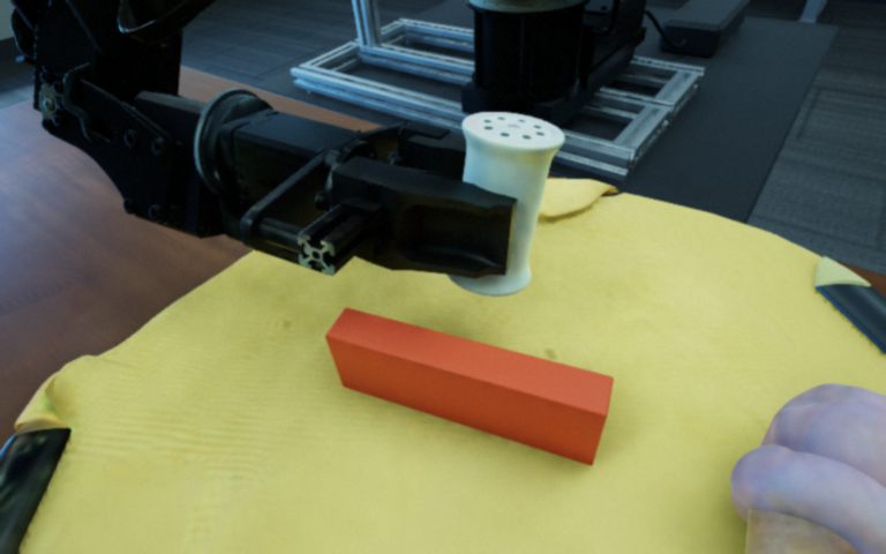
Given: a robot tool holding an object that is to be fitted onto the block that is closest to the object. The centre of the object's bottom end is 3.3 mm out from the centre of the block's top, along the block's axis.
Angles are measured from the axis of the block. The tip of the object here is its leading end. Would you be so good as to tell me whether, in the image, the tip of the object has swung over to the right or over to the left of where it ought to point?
It has swung 9° over to the left.

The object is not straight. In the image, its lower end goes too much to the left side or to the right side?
left

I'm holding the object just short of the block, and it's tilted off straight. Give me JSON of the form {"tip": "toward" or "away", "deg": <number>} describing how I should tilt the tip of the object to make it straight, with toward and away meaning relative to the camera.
{"tip": "away", "deg": 8}

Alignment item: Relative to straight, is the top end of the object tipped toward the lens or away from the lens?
The top end is tipped 8° away from the lens.
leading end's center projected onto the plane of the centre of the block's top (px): (487, 278)
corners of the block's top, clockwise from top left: (344, 305), (614, 376), (607, 417), (323, 335)
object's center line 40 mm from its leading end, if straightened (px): (486, 167)
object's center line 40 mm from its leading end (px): (507, 159)

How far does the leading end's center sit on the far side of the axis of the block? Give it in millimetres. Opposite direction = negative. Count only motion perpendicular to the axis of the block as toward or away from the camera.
32.9
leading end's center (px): (487, 271)
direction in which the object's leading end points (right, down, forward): [-0.10, 0.82, 0.57]
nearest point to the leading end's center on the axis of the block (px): (459, 347)
